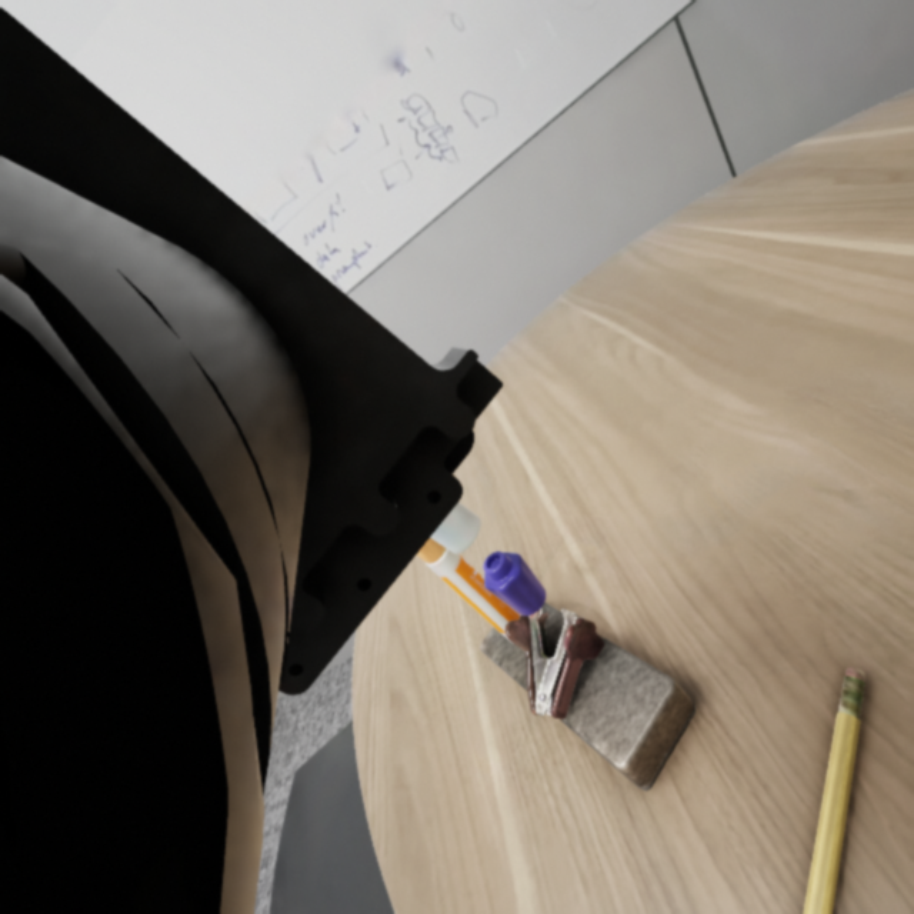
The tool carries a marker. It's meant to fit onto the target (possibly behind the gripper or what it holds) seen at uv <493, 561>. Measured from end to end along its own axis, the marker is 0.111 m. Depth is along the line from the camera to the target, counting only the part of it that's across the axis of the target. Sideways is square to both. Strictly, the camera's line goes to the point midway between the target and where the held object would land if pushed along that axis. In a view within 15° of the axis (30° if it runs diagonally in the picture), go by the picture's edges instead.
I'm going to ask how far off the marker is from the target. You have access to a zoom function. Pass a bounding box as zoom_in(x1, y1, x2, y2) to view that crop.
zoom_in(410, 480, 560, 630)
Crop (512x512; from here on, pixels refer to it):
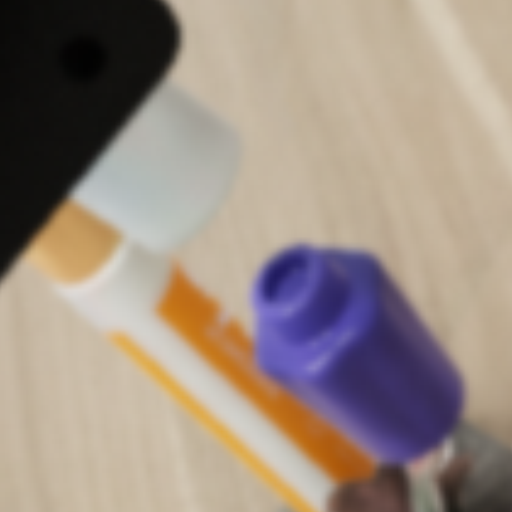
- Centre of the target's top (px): (285, 278)
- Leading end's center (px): (190, 185)
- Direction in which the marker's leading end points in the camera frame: [0.73, 0.56, 0.40]

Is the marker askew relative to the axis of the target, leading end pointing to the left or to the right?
Right

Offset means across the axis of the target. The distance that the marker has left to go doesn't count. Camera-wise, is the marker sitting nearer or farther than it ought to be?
farther

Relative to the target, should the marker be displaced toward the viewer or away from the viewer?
Toward the viewer
